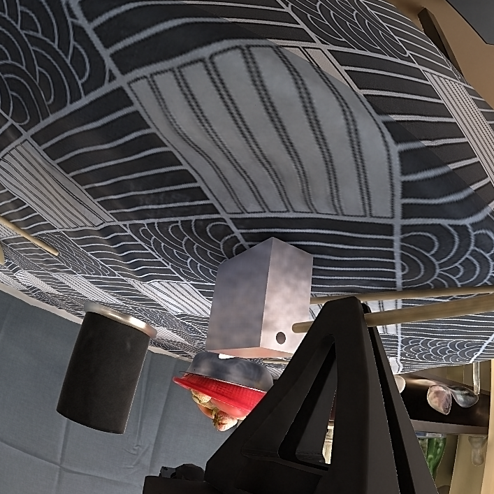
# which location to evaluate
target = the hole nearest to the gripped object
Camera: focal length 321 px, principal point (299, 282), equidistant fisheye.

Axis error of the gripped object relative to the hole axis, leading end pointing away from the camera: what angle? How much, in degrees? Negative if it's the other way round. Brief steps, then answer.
If it were straight, the gripped object would be seen about 41° from end-on
It's seen about 42° from end-on
Its tail end leans 42 - 41 = 1° farther from the camera, so its leading end points closer to the camera
=> -1

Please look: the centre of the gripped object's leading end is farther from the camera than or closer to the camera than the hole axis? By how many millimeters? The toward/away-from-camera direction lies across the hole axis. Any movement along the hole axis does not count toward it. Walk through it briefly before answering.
Leading end at (294, 328), hole at (280, 338)
Gap along the axis ≈ 7.7 mm
Pushed straight in, it lands at (283, 329)
Its miss has a component of 3.6 px farther from the camera
Scale that way ≈ 1.79 px/mm
Offset = 3.6 / 1.79 = 2.0 mm
=> farther, 2.0 mm

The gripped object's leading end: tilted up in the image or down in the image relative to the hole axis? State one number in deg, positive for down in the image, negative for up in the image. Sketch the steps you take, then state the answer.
Leading end at (294, 328)
50 mm back along its center line: (400, 316)
If it were straight, that would be at (398, 311)
The difference has a component of 4.7 px down in the image
At about 3.16 px/mm, that's 4.7 / 3.16 = 1.5 mm
Its tail end leans asin(1.5 / 50) = 2° that way, so its leading end points up in the image
=> -2

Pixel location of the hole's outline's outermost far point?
(285, 337)

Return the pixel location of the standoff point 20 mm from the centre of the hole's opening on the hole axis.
(312, 334)

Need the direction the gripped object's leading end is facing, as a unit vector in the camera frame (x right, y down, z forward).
[-0.68, 0.17, 0.72]

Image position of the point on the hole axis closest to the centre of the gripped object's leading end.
(292, 336)
